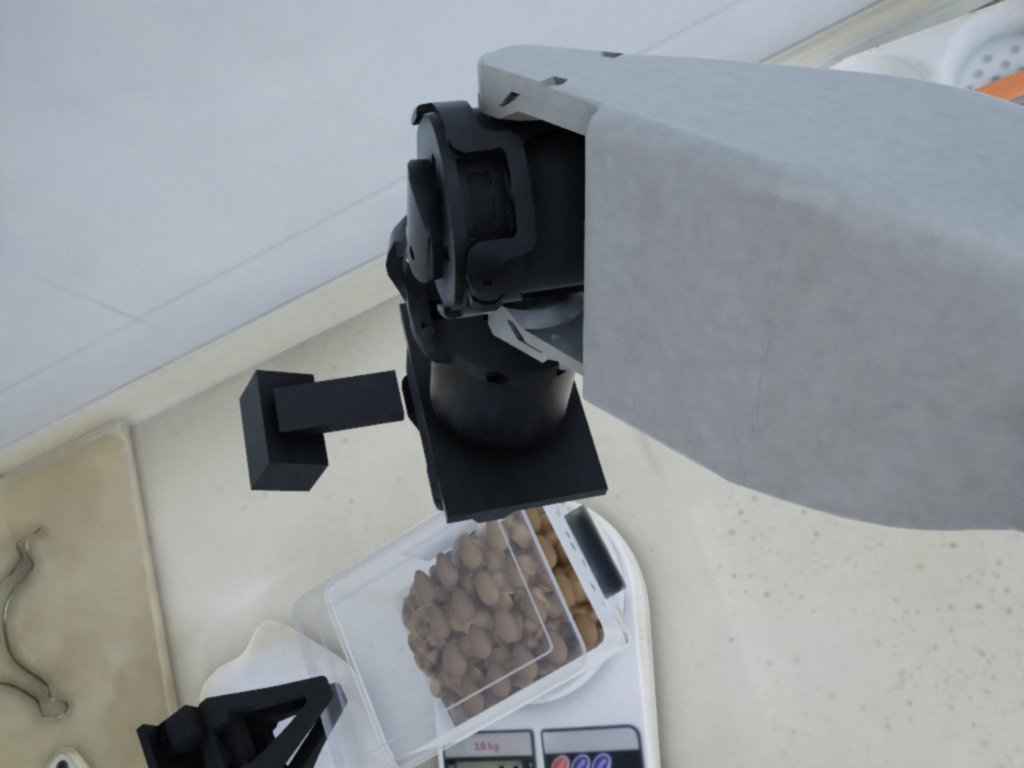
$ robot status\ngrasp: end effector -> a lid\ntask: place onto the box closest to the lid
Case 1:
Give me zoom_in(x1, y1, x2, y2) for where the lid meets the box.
zoom_in(140, 258, 650, 768)
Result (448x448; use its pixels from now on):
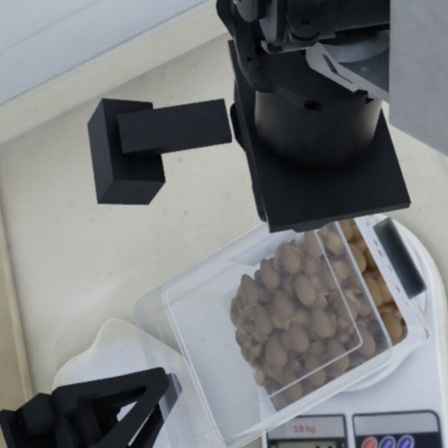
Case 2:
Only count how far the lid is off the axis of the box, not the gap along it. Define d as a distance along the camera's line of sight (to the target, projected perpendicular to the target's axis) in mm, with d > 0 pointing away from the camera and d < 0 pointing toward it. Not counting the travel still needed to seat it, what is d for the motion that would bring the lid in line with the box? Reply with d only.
-6
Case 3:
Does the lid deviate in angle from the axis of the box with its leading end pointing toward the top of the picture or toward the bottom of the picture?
down
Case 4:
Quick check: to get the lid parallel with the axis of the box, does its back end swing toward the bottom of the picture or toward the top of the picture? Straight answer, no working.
down
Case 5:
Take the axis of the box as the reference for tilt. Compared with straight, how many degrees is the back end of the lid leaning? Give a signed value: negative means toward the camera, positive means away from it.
+2°
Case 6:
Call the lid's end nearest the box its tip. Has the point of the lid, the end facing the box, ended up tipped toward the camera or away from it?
Toward the camera
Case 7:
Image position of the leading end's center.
(258, 329)
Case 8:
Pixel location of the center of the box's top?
(280, 312)
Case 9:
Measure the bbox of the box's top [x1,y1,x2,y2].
[161, 180, 416, 446]
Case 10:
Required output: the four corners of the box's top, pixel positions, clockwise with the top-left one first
(161, 290), (337, 180), (416, 336), (222, 446)
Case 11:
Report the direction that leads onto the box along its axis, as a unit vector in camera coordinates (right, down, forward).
[0.39, 0.23, 0.89]
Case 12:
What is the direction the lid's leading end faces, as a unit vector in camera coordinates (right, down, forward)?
[0.41, 0.38, 0.83]
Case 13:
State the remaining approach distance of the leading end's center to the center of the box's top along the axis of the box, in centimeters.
2.1 cm
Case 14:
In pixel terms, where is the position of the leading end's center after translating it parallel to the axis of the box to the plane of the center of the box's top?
(271, 330)
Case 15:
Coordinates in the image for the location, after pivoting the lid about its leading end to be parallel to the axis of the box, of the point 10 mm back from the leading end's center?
(251, 329)
